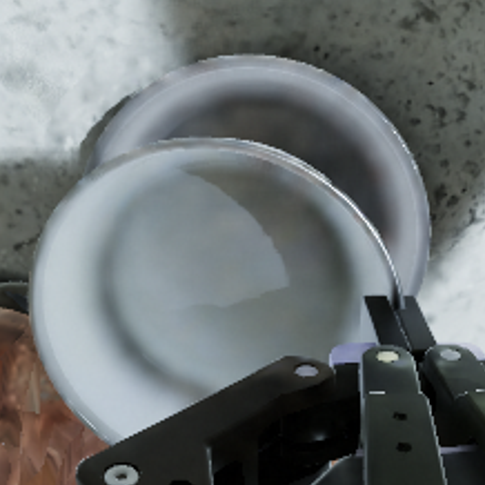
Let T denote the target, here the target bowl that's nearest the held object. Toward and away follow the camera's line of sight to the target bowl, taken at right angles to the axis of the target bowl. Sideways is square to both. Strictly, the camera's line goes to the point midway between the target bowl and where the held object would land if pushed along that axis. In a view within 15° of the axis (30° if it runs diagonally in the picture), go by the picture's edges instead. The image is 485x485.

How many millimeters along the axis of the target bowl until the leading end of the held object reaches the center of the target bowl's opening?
Hard to tell from this far: about 3 to 26 mm. A closer look would settle it.
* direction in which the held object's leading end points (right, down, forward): [0.03, -0.20, 0.98]
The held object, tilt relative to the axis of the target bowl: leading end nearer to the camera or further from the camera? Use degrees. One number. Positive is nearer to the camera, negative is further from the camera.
2
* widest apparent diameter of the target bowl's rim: 339 px
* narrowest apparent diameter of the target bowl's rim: 324 px
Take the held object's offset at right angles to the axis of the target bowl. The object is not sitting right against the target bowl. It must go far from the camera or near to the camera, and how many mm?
Near to the camera, by 12.3 mm.
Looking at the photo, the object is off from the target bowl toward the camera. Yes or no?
No
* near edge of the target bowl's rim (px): (313, 76)
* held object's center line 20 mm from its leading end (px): (219, 304)
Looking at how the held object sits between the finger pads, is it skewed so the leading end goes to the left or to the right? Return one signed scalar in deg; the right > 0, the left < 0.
3
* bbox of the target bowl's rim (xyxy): [82, 64, 420, 392]
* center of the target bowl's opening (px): (247, 241)
